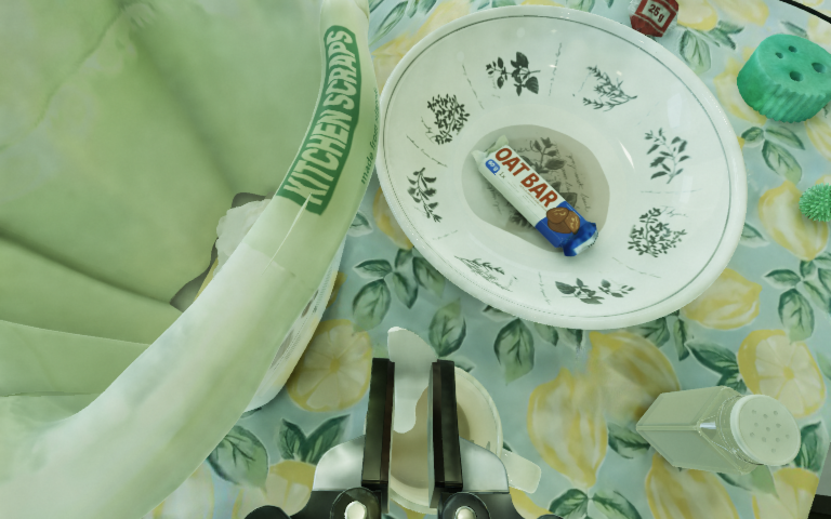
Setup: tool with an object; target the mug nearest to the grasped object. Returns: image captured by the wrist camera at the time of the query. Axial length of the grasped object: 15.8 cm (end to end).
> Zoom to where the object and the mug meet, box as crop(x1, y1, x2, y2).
crop(290, 199, 610, 519)
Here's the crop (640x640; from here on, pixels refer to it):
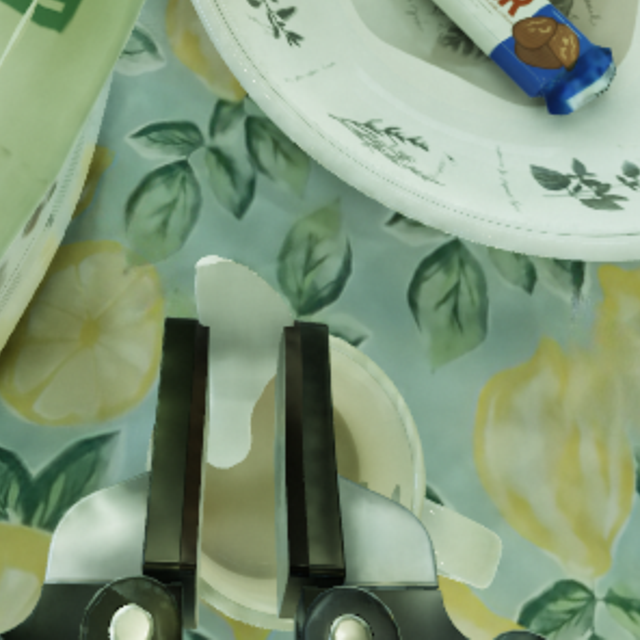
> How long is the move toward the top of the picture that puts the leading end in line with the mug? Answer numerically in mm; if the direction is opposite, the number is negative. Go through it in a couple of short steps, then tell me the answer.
Leading end at (222, 464), mug at (287, 467)
Gap along the axis ≈ 8.9 mm
Pushed straight in, it lands at (222, 464)
Its miss has a component of 2.8 px toward the top of the picture
Scale that way ≈ 3.67 px/mm
Offset = 2.8 / 3.67 = 0.8 mm
So: -0.8
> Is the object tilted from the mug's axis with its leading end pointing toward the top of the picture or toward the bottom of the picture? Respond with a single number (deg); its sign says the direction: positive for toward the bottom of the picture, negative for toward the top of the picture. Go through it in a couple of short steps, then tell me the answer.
Leading end at (222, 464)
50 mm back along its center line: (227, 429)
If it were straight, that would be at (227, 460)
The difference has a component of 31.1 px toward the top of the picture
At about 4.6 px/mm, that's 31.1 / 4.6 = 6.8 mm
Its rear end leans asin(6.8 / 50) = 8° that way, so its leading end points toward the bottom of the picture
So: 8
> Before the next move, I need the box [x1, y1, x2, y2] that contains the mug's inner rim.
[158, 336, 413, 614]
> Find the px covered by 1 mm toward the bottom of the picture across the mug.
3.7
